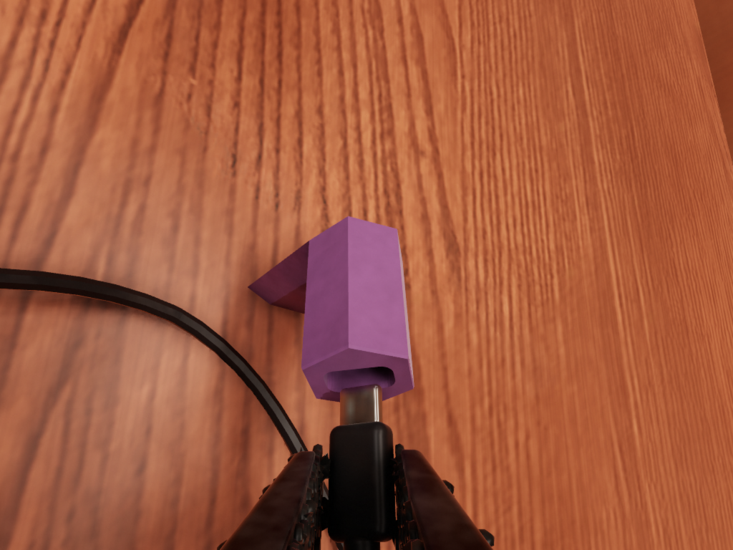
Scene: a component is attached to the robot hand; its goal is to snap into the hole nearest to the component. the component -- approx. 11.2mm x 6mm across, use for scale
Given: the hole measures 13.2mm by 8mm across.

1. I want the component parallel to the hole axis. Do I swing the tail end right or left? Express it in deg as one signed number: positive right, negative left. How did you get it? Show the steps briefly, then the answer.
Leading end at (360, 386)
20 mm back along its center line: (361, 502)
If it were straight, that would be at (363, 497)
The difference has a component of 1.5 px left
At about 6.04 px/mm, that's 1.5 / 6.04 = 0.2 mm
Its tail end leans asin(0.2 / 20) = 1° that way, so its leading end points right
So: +1

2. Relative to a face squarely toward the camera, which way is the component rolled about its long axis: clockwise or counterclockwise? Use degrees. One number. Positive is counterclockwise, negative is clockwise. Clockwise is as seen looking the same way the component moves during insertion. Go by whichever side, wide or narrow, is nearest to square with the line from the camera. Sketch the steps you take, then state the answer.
Across its leading end, its midline runs from (341, 389) to (380, 383)
Square to the camera, that would run from (338, 386) to (382, 386)
So it's rolled about 25° counterclockwise
So: +25

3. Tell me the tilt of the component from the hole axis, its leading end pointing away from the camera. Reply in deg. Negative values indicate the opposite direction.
-13

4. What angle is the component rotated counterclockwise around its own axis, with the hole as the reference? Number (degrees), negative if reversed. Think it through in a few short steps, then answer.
Across its leading end, its midline runs from (341, 389) to (380, 383)
Matched to the hole, that would run from (339, 387) to (382, 385)
So it's rolled about 16° counterclockwise
So: +16

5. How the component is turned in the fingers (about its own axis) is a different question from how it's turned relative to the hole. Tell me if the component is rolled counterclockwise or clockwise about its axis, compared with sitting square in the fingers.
Counterclockwise
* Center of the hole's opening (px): (359, 379)
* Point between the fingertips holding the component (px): (359, 480)
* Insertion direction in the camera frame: [-0.03, -0.76, 0.65]
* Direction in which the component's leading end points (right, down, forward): [-0.01, -0.88, 0.47]
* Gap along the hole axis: 1.4 mm
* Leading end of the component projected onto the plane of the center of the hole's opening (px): (360, 379)
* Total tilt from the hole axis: 13 degrees
